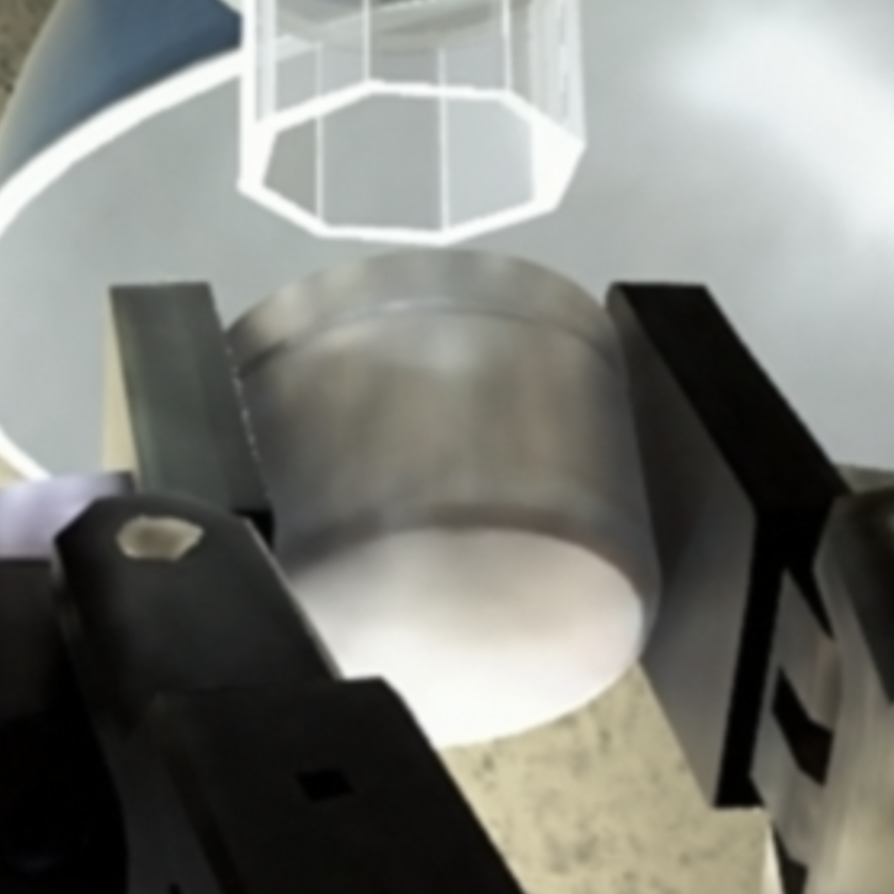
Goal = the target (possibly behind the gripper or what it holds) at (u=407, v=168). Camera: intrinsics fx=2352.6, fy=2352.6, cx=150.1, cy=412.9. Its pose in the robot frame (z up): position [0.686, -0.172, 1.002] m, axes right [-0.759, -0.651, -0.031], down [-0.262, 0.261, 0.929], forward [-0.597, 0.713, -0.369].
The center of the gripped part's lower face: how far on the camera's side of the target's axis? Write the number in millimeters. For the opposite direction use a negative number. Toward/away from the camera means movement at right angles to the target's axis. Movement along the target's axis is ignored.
-0.1
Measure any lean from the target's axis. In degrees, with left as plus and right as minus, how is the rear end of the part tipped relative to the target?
-6.3°
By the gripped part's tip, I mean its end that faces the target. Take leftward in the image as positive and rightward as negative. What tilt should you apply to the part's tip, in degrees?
-6.3°
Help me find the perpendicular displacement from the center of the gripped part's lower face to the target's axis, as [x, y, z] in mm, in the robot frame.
[-0.2, -0.3, 0.0]
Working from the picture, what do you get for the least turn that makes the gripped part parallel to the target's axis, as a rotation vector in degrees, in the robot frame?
[-16, -7, 0]
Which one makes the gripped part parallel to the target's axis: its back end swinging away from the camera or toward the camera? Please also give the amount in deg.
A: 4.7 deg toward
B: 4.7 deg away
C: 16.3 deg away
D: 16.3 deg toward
C
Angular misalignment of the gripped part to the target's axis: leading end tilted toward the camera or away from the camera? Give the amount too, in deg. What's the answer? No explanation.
away, 16.3 deg
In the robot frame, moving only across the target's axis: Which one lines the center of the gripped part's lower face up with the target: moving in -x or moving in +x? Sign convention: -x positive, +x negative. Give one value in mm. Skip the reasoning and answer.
0.2
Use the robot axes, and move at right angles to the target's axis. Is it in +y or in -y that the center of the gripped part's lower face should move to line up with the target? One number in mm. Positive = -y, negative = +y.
0.3
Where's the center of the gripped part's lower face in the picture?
(405, 391)
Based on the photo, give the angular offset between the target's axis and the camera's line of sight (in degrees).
62.4 deg
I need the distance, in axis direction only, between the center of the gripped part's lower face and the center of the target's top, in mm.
18.2 mm
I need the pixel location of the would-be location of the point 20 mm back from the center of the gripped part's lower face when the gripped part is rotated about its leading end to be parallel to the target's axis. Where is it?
(408, 656)
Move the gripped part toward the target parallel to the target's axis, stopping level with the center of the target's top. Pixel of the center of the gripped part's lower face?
(403, 168)
